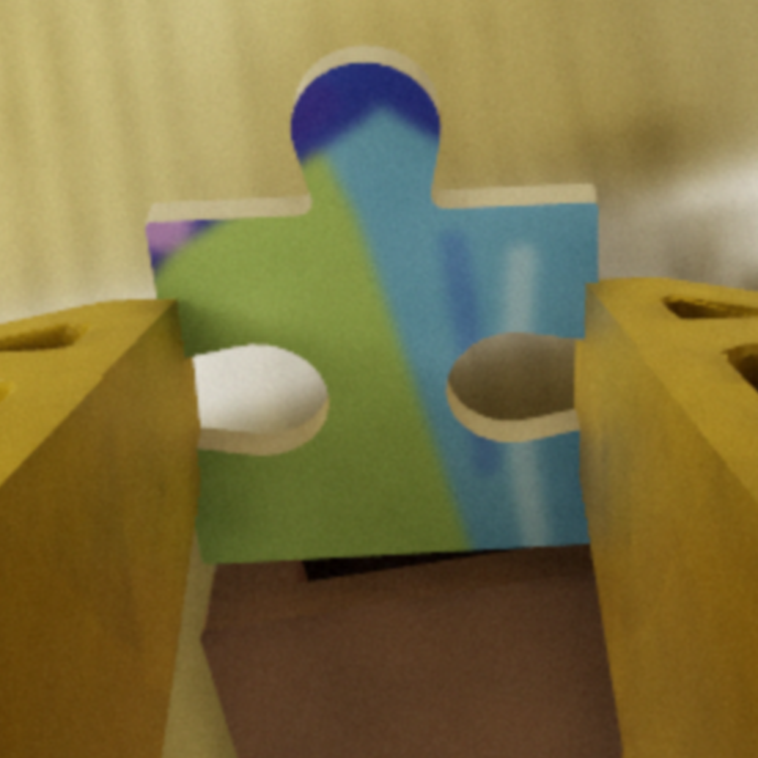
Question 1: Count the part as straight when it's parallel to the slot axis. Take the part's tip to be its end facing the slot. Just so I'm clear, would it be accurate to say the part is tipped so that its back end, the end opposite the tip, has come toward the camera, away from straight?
Yes
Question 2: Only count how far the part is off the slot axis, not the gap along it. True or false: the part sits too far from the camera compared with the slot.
False
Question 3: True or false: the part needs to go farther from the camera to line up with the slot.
True
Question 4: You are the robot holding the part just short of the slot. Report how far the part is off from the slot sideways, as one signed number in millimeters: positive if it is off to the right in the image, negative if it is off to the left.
-6 mm
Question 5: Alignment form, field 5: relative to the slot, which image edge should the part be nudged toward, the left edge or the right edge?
Right edge
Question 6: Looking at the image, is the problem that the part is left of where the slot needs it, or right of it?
It's left of it.
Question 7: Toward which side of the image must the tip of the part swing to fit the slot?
Right
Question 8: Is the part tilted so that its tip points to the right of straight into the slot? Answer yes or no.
no
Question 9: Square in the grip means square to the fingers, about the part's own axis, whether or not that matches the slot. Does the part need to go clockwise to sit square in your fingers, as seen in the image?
No
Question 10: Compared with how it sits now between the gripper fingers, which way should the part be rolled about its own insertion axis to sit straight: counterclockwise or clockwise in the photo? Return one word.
counterclockwise
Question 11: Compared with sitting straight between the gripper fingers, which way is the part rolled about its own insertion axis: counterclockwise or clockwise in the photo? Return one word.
clockwise
